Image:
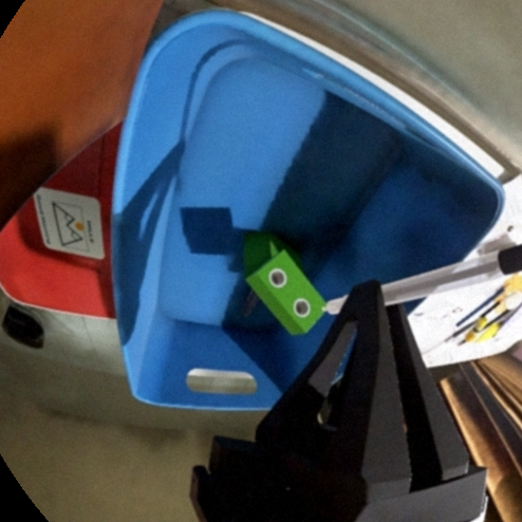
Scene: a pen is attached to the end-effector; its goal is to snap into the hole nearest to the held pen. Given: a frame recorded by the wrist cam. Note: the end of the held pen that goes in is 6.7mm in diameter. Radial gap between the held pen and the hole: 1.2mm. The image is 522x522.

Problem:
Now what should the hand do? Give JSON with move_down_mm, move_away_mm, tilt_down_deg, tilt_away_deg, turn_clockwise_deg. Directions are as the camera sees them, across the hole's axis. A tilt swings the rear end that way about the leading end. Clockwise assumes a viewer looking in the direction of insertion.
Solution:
{"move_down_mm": -3.7, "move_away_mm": 3.7, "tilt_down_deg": 0, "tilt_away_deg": 1, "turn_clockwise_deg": 0}
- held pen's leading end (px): (322, 309)
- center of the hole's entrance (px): (301, 307)
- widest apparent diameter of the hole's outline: 15 px
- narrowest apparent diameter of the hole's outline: 13 px
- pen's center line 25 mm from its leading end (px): (351, 303)
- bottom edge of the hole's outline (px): (303, 315)
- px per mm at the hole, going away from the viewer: 1.4
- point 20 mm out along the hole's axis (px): (319, 303)
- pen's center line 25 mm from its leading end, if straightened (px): (352, 302)
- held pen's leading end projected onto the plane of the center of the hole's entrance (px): (298, 314)
